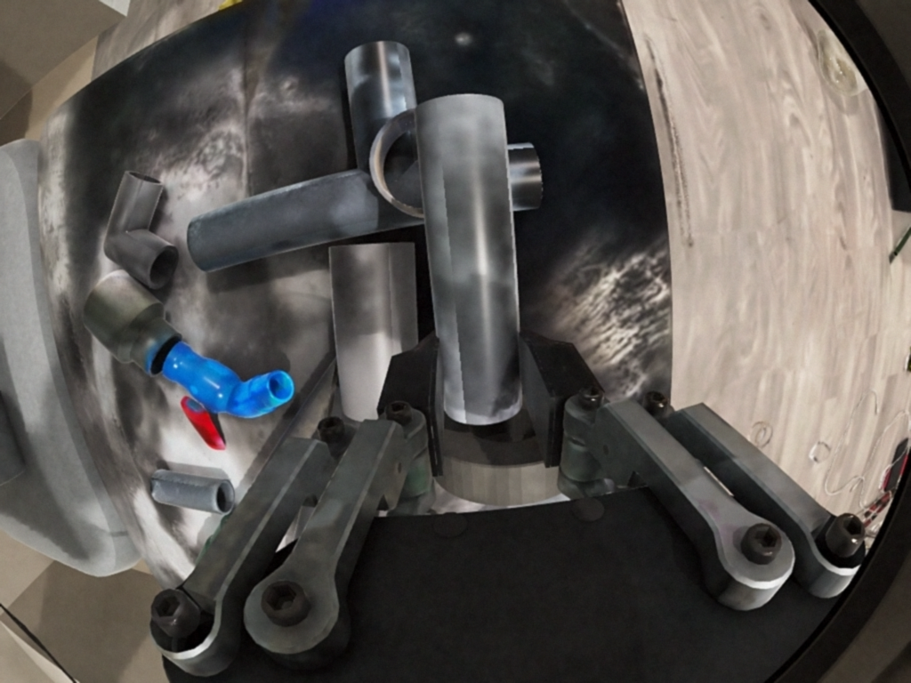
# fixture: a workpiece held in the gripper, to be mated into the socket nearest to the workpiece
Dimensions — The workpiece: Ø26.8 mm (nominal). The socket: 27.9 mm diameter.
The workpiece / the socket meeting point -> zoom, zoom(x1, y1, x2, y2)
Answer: zoom(270, 130, 650, 510)
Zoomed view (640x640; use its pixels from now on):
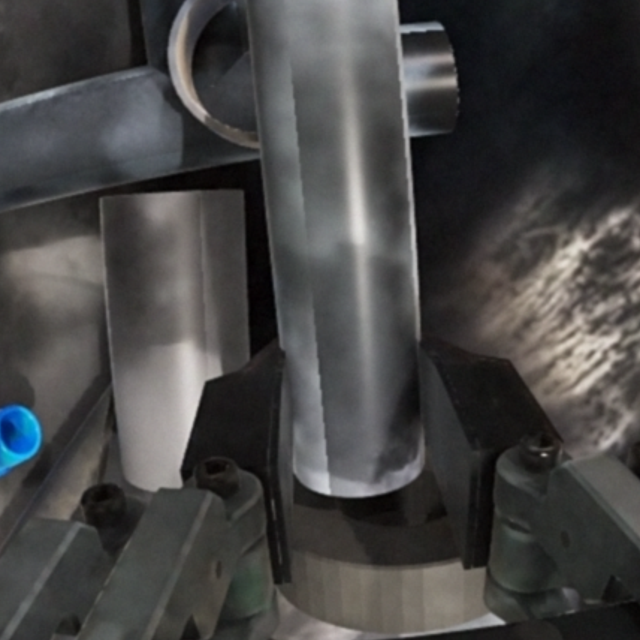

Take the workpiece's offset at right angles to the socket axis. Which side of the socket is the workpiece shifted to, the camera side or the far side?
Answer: The camera side, 2.8 mm.

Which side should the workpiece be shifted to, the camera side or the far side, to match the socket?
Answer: The far side, 2.8 mm.

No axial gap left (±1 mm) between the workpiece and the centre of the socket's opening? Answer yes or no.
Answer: no

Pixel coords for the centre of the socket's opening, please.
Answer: (400, 495)

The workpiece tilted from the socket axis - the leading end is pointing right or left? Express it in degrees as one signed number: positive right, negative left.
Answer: 0

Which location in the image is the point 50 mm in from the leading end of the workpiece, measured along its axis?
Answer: (340, 219)

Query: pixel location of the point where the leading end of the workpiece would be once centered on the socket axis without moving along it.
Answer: (398, 456)

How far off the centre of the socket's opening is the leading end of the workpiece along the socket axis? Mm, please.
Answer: 8.9 mm

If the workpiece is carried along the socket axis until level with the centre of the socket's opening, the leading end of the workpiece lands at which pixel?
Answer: (361, 503)

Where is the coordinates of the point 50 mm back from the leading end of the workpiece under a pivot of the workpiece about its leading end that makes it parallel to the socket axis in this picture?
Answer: (341, 217)

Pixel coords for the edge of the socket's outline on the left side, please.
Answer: (335, 498)

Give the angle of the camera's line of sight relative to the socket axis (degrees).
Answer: 64 deg

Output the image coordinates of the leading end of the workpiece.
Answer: (359, 464)

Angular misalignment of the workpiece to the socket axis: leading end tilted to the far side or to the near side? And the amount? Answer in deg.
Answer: far side, 5 deg

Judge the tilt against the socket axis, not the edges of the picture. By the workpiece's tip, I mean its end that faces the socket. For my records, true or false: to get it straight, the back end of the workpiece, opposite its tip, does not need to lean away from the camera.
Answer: False
